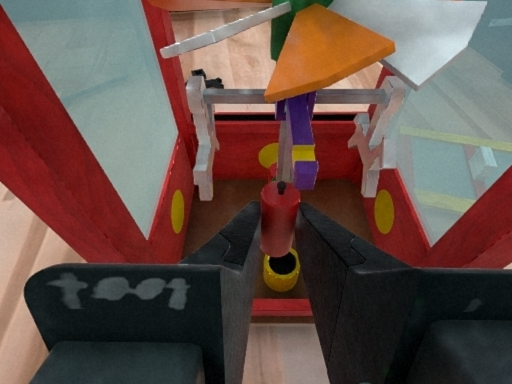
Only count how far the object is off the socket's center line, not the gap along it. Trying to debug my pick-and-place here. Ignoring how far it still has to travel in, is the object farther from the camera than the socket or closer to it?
Closer

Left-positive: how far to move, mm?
-4.3 mm

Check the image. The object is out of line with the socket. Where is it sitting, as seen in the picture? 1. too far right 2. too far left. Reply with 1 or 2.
2

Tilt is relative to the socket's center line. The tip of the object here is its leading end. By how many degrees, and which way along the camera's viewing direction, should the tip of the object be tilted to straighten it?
6° away from the camera
